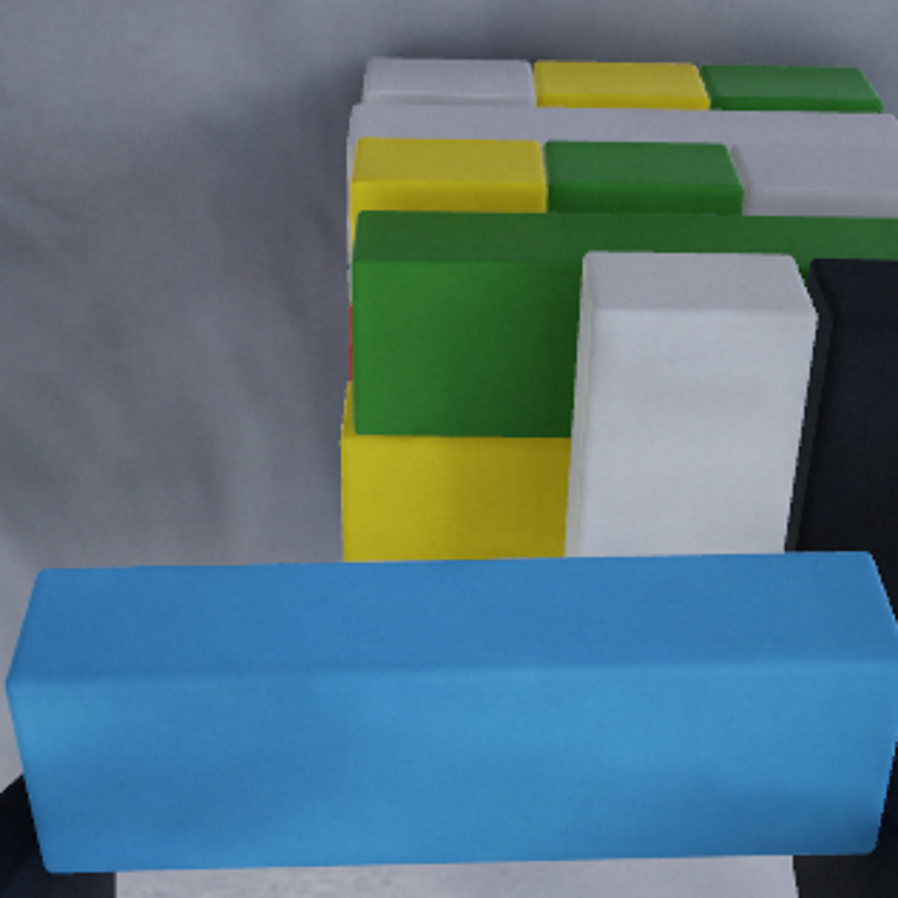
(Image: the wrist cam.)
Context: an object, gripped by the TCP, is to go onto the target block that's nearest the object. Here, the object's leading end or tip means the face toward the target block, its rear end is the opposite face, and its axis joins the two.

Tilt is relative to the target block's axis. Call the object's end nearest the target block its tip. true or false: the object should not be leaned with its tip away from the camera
false

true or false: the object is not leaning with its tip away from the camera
true

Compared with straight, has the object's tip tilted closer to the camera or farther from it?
Closer to the camera.

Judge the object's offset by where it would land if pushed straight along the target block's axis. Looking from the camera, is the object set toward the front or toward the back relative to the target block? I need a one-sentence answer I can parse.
It is set toward the front.

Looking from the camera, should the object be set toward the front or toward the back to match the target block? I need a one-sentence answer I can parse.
It should be set toward the back.

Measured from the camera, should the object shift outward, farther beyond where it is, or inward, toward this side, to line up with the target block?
Outward
